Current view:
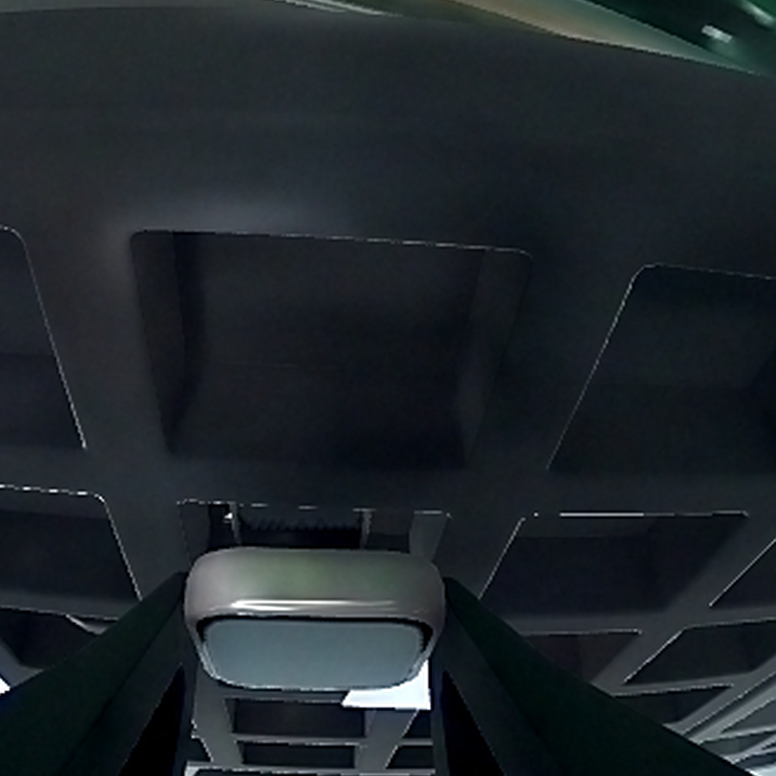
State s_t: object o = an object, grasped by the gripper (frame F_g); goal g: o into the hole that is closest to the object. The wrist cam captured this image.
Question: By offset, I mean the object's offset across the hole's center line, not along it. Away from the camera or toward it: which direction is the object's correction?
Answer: Toward the camera.

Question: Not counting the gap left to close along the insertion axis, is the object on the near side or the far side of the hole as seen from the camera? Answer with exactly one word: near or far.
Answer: far

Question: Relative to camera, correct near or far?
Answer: Near

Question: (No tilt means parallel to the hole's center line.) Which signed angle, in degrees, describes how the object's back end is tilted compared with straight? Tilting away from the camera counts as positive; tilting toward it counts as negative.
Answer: +3°
